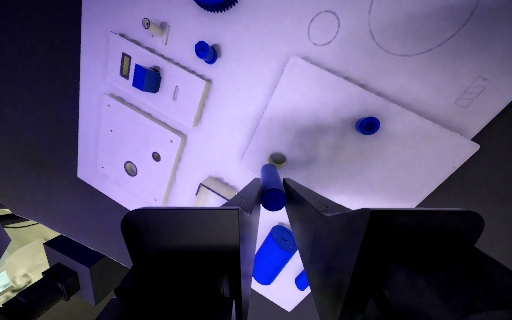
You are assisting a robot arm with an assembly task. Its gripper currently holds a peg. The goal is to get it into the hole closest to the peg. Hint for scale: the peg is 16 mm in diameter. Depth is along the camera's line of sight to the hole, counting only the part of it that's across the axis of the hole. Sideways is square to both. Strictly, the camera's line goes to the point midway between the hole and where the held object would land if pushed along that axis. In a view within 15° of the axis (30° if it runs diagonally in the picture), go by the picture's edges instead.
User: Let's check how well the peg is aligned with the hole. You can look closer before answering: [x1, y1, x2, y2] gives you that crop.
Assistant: [230, 140, 330, 240]
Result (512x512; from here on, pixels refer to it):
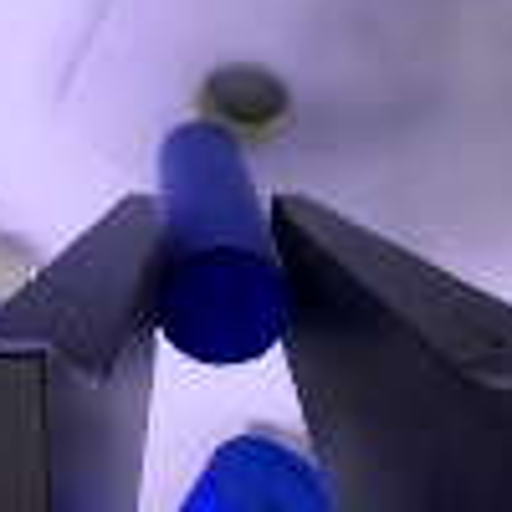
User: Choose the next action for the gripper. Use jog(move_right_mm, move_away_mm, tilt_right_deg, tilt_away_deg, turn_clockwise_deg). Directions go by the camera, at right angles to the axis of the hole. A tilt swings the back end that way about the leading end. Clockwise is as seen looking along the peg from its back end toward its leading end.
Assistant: jog(2.6, -10.0, -12, 5, 0)
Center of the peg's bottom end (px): (200, 162)
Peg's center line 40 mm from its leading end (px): (217, 270)
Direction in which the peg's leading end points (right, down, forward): [0.03, -0.28, 0.96]
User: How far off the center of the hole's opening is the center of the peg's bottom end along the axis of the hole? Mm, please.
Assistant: Hard to tell at this size: probably 0 to 15 mm. A closer look would settle it.
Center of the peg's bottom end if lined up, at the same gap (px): (235, 119)
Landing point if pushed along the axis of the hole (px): (207, 146)
